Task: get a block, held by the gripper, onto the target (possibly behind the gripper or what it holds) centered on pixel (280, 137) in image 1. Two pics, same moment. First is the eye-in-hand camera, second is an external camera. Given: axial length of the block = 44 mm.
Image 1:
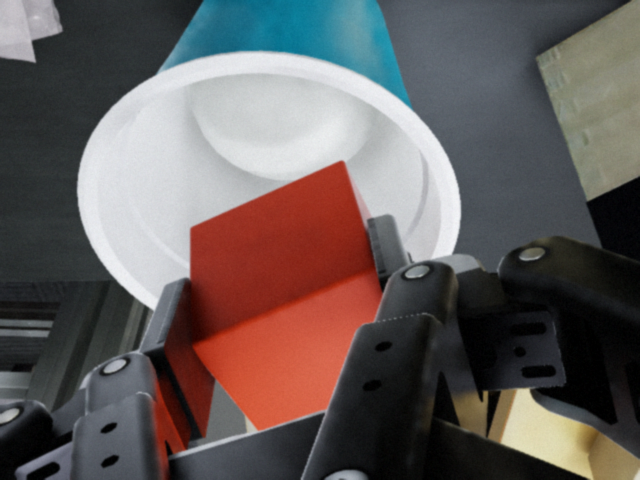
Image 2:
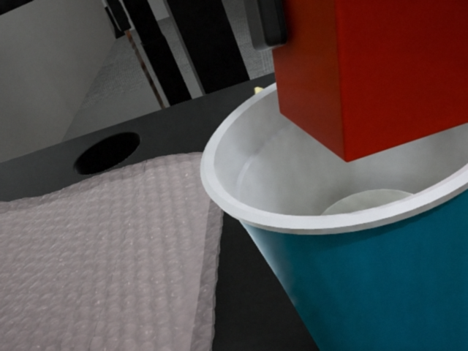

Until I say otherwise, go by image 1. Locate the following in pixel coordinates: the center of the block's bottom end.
(299, 251)
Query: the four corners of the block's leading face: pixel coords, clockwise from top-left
(188, 226), (343, 157), (400, 274), (263, 332)
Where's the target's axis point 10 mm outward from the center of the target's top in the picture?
(277, 156)
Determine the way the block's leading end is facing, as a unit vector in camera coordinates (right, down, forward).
[-0.13, -0.60, 0.79]
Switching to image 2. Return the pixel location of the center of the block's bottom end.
(371, 116)
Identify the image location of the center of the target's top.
(367, 210)
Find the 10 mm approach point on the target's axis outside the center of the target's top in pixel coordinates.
(361, 189)
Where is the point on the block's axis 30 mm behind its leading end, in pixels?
(368, 19)
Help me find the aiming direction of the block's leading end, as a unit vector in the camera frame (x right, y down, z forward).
[0.16, 0.86, 0.48]
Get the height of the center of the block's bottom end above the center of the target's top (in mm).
42.9 mm
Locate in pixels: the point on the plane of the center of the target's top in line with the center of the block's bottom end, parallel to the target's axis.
(394, 218)
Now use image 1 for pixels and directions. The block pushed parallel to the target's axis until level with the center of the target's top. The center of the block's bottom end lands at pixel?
(307, 158)
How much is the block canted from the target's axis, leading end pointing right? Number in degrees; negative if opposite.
-9.0
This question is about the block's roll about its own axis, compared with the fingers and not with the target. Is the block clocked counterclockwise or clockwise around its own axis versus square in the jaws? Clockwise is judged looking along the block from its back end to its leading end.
counterclockwise
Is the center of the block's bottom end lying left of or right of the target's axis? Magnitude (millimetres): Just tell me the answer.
right, 9.0 mm
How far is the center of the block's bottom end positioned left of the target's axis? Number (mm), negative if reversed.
-9.0
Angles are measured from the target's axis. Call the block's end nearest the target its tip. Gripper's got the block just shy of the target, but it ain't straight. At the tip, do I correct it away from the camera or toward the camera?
Toward
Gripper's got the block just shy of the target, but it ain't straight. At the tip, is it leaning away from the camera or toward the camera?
Away
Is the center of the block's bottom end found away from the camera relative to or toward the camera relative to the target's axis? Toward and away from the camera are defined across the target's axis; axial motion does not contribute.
away
